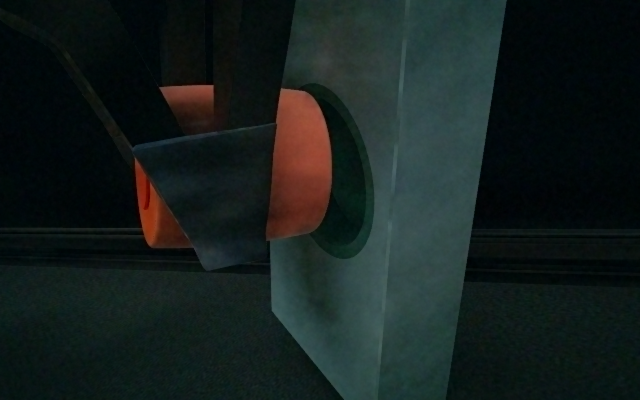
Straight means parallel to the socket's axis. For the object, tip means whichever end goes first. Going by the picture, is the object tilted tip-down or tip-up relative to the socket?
tip-down
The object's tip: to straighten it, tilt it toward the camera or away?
Away, by 4°.
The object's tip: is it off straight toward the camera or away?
Toward, by 4°.
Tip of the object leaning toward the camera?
Yes
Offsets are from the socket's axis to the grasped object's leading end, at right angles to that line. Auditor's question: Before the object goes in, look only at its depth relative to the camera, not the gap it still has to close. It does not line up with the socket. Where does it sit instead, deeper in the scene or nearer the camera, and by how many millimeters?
Nearer the camera, 7 mm
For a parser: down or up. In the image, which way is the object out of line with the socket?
up
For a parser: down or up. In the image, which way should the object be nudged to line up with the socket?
down
